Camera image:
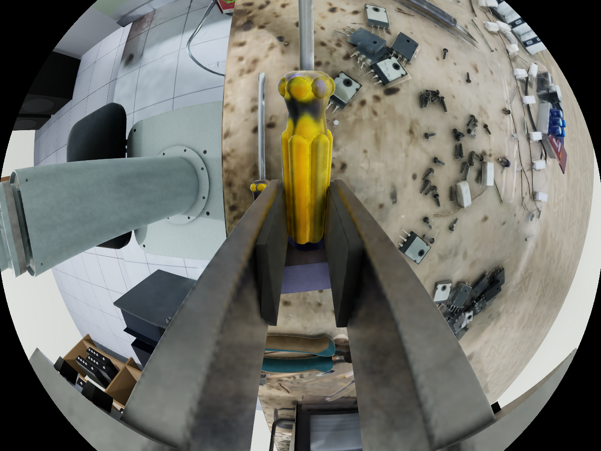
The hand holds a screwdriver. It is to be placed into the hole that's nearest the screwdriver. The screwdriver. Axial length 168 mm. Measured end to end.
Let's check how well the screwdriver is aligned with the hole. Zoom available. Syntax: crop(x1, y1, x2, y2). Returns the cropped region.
crop(180, 20, 440, 280)
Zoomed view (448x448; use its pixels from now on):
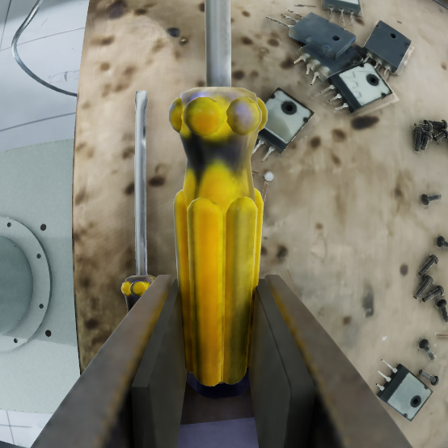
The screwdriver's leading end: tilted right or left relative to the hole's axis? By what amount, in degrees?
left, 1 degree
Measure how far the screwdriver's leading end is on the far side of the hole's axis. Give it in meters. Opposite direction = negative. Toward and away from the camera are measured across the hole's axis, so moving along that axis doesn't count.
-0.0017
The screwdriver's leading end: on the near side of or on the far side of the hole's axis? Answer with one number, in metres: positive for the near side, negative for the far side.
0.0017
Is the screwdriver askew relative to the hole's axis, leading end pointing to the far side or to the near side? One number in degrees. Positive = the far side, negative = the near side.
5
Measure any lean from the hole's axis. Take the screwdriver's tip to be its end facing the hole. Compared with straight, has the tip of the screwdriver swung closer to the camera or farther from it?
farther
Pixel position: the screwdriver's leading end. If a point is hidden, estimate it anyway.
[217, 369]
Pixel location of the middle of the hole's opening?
[220, 375]
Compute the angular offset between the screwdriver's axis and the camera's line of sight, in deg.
47 degrees
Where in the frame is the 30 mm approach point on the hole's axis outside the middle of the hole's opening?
[219, 279]
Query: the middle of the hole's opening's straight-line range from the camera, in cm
10.4 cm
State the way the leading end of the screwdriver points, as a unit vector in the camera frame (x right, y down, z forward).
[0.01, 0.76, 0.65]
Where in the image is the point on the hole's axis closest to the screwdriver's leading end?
[220, 365]
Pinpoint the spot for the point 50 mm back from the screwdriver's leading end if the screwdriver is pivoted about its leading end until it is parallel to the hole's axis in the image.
[215, 183]
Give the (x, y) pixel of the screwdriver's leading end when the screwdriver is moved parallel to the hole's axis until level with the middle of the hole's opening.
[217, 379]
